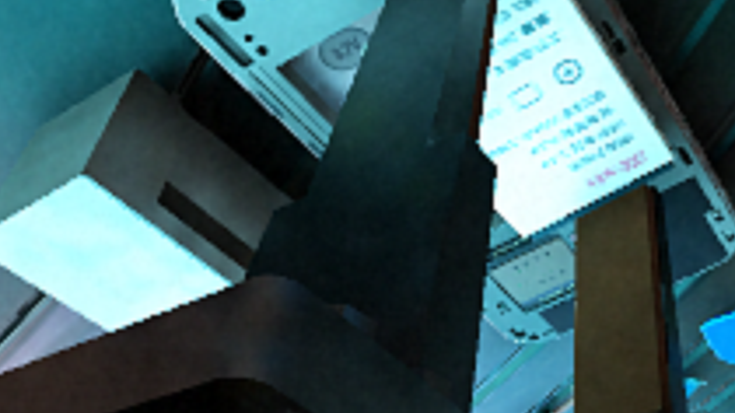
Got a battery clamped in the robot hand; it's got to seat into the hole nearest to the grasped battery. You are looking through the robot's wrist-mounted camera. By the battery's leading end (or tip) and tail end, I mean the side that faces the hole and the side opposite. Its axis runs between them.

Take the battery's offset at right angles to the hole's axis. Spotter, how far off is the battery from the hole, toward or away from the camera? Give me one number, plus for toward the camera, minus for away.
-6 mm

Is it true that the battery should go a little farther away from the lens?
No

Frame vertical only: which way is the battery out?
Toward the top
